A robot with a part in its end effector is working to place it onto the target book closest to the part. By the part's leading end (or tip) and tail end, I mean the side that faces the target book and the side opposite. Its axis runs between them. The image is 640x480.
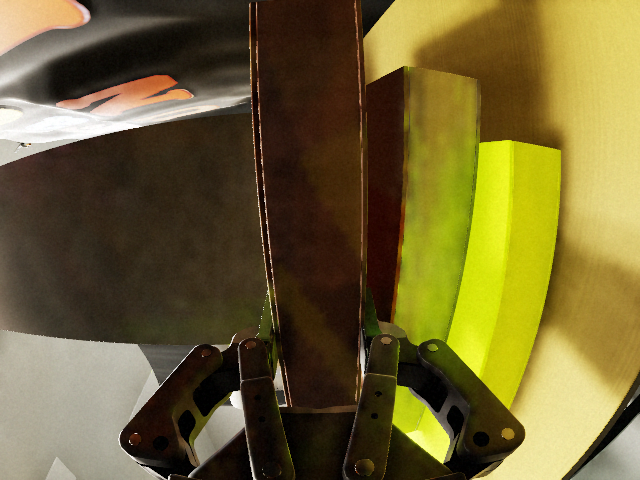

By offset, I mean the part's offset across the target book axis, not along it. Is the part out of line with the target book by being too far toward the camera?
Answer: Yes
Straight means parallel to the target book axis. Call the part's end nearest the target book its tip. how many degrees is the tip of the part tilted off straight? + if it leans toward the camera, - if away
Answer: +4°
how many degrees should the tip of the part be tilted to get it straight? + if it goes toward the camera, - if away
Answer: -4°
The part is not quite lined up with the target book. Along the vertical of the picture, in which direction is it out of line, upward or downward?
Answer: Upward
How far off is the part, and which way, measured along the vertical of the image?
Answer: 2.1 mm toward the top
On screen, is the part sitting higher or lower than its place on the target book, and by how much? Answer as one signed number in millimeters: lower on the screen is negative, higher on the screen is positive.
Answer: +2.1 mm
